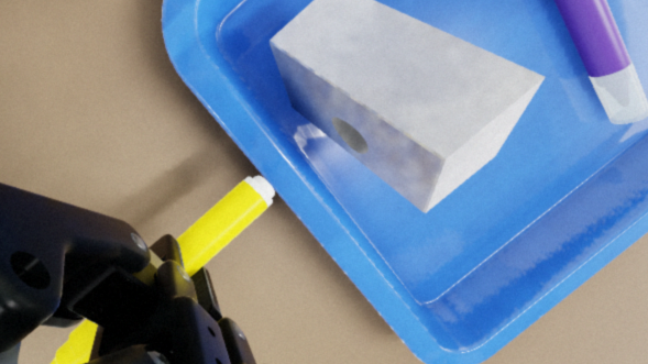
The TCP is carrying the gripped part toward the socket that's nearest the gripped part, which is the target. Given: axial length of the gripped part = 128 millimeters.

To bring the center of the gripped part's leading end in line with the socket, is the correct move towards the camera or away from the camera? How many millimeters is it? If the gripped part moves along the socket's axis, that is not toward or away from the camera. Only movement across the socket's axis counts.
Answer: Away, 0.5 mm
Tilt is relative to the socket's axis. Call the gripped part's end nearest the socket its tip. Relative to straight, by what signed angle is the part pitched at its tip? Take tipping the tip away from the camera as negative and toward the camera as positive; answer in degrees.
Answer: -7°
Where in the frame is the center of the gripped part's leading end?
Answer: (267, 184)
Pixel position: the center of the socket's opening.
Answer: (349, 135)
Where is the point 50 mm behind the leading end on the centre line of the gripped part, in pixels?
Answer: (177, 264)
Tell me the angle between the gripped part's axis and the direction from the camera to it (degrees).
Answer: 79 deg
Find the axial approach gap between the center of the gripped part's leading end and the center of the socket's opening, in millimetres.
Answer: 37.7 mm
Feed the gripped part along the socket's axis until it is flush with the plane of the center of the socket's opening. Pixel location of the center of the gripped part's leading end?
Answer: (338, 123)
